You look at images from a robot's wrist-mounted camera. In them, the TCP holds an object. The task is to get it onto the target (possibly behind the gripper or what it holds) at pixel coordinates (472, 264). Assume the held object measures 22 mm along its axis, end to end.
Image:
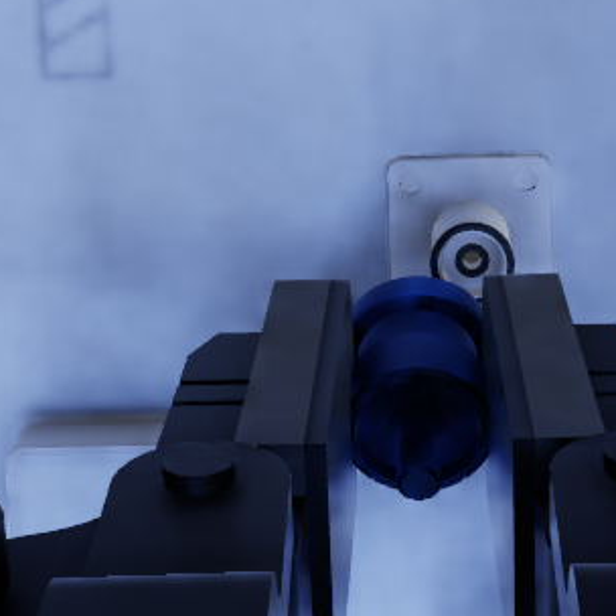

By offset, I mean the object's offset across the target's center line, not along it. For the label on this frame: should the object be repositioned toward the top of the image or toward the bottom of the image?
Top
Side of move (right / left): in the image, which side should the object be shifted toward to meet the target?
Right
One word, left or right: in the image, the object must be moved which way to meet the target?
right
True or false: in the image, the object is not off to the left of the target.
False
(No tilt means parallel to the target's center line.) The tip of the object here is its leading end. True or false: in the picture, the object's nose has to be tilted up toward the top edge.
False
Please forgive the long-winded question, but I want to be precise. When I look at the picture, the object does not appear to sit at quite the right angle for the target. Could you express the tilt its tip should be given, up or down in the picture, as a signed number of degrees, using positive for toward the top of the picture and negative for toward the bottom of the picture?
-20°
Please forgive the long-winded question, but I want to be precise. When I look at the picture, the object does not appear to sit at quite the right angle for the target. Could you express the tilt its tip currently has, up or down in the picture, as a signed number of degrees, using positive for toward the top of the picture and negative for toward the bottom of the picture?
+20°
